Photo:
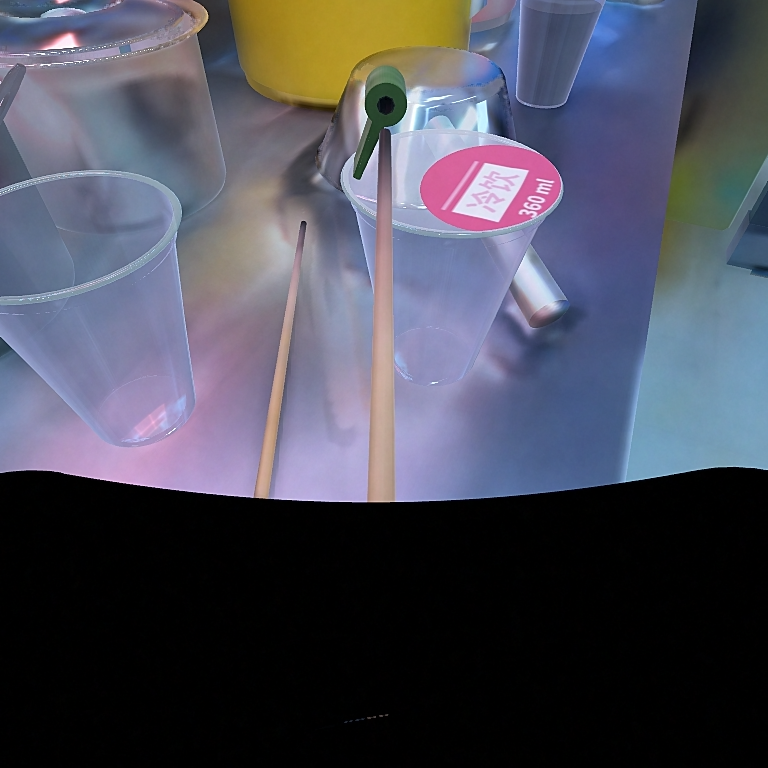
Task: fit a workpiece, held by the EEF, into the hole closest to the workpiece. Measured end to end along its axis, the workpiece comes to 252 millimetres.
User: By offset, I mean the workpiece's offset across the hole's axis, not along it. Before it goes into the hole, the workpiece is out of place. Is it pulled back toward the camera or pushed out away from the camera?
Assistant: Pushed out

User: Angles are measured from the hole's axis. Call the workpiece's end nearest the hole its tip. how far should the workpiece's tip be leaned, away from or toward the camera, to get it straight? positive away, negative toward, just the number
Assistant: +5°

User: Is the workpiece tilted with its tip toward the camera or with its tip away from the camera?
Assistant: It's tilted 5° with its tip toward the camera.

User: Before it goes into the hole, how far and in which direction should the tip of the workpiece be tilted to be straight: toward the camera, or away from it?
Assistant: 5° away from the camera
